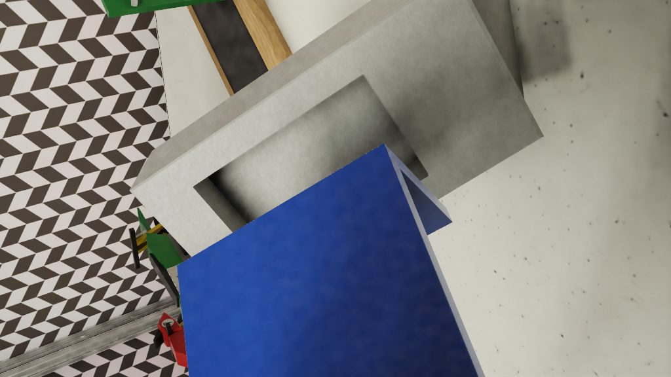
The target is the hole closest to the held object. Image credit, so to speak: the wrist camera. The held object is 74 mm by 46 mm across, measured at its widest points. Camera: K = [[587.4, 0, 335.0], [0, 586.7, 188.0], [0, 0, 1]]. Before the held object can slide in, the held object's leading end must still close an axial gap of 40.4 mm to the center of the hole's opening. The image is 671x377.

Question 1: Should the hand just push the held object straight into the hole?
No. Swing the held object's back end 10 degrees to the left and 28 degrees nearer to the camera, pivoting on its leading end. Twist it 3 degrees clockwise, as seen from its back end. Then push it straight in.
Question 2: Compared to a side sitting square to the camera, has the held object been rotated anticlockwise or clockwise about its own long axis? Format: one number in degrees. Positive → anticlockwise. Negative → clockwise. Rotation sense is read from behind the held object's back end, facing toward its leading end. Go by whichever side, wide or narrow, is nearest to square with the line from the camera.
25
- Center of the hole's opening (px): (312, 181)
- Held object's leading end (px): (316, 235)
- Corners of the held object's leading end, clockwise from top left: (176, 265), (383, 142), (446, 207), (266, 303)
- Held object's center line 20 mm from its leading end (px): (331, 291)
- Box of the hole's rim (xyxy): [192, 73, 429, 273]
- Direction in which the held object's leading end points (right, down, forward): [-0.25, -0.78, 0.58]
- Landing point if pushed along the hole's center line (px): (312, 181)
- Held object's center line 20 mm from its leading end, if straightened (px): (318, 270)
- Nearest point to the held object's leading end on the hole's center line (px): (316, 235)
